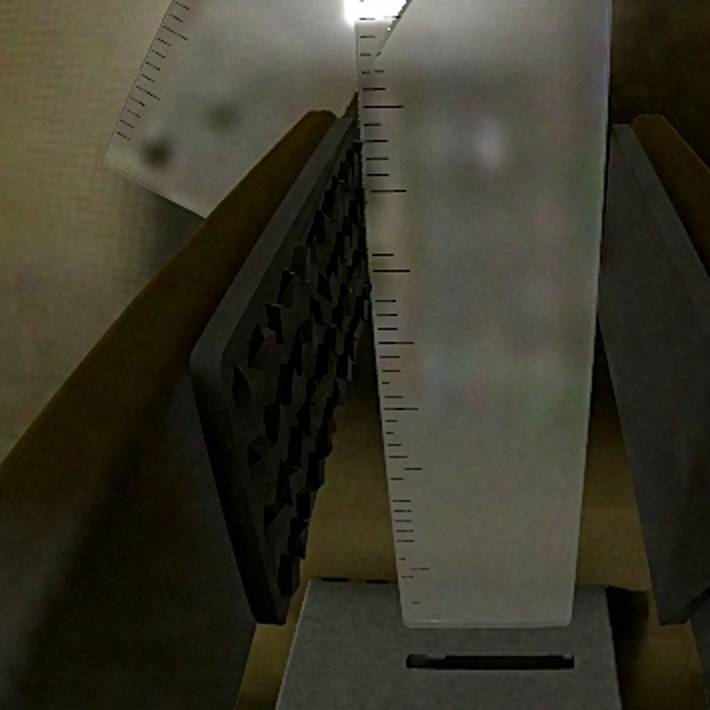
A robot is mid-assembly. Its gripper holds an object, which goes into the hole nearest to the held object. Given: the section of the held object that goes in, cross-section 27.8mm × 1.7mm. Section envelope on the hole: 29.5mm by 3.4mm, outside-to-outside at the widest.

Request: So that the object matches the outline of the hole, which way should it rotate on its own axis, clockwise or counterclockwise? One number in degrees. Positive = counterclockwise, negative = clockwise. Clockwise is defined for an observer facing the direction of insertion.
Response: 0
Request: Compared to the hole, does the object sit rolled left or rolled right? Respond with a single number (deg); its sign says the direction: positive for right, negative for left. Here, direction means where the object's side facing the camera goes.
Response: 0
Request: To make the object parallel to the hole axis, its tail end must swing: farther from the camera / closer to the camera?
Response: farther
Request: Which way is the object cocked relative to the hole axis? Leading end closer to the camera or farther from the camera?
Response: farther
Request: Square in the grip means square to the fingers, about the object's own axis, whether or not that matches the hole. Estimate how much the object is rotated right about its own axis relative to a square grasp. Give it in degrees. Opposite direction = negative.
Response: -1
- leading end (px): (486, 627)
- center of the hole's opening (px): (490, 662)
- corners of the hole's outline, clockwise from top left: (407, 654), (573, 654), (575, 669), (405, 668)
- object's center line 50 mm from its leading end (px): (484, 373)
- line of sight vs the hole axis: 39°
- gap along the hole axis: 9.8 mm
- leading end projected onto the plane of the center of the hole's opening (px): (486, 663)
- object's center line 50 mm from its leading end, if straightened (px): (482, 367)
